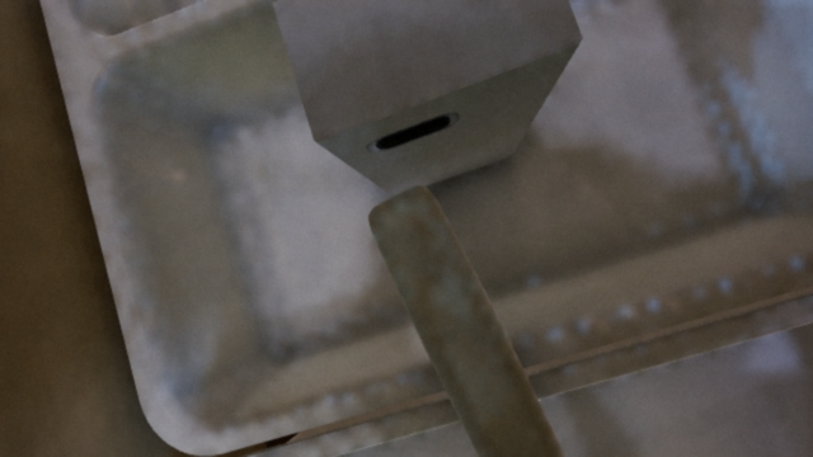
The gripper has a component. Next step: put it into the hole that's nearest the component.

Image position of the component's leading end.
(394, 196)
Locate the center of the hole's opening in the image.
(412, 133)
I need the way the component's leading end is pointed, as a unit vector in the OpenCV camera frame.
[-0.42, -0.88, 0.23]
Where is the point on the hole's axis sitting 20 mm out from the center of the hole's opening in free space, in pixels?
(441, 220)
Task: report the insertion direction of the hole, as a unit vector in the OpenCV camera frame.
[-0.30, -0.95, 0.08]
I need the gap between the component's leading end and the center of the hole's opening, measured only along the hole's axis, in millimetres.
13 mm
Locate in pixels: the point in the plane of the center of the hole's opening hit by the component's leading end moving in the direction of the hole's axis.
(376, 138)
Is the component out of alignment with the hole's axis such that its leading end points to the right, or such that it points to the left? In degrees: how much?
left, 8°
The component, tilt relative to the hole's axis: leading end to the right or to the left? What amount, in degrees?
left, 8°
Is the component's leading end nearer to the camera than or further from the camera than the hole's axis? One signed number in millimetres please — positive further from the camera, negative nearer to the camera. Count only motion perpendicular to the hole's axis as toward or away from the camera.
-4
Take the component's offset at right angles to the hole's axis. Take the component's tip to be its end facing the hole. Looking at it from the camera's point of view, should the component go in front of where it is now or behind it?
behind
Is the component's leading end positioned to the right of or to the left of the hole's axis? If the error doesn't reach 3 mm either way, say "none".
left
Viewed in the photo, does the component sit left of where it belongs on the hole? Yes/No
Yes
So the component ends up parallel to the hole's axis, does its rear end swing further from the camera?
yes
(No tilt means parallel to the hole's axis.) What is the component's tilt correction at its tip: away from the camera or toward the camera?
The tip needs 8° toward the camera.
